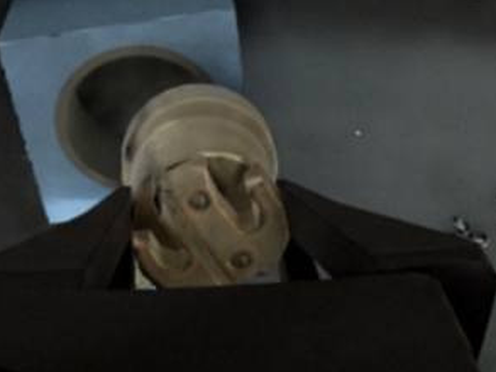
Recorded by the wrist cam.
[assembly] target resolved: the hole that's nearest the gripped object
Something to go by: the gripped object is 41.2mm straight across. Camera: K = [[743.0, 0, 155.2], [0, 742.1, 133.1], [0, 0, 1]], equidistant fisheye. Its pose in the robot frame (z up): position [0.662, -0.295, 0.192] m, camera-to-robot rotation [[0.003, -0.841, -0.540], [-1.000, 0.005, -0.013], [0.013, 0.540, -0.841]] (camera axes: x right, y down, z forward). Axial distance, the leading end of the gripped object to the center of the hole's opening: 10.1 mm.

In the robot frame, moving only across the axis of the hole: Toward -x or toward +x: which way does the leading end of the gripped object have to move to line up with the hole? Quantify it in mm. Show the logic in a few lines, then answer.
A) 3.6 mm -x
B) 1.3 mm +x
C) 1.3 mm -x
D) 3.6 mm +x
Move to the right ≈ -15.3 mm, along [0.05, -1.00, 0.00]
Move further from the camera ≈ -4.4 mm, along [-1.00, -0.05, 0.00]
x: -15.3 × 0.05 + -4.4 × -1.0 = 3.6 mm
Answer: D
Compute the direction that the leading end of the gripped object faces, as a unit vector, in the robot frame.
[-0.15, -0.01, -0.99]
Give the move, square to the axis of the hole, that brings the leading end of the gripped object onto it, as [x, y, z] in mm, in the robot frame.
[3.5, 15.5, 0.0]
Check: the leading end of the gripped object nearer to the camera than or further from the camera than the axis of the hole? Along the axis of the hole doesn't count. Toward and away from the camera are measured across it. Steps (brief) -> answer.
Leading end at (197, 154), hole at (140, 123)
Gap along the axis ≈ 10.1 mm
Pushed straight in, it lands at (195, 134)
Its miss has a component of 13.1 px further from the camera
Scale that way ≈ 3.02 px/mm
Offset = 13.1 / 3.02 = 4.3 mm
Answer: further
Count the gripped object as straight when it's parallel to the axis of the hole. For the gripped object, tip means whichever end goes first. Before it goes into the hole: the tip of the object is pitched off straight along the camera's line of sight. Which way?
Away from the lens
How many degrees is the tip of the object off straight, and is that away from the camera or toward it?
9°, away from the camera
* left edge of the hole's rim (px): (64, 127)
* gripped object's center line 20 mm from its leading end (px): (202, 189)
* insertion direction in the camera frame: [-0.01, -0.54, 0.84]
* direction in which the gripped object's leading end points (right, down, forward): [0.00, -0.40, 0.91]
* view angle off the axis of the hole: 32°
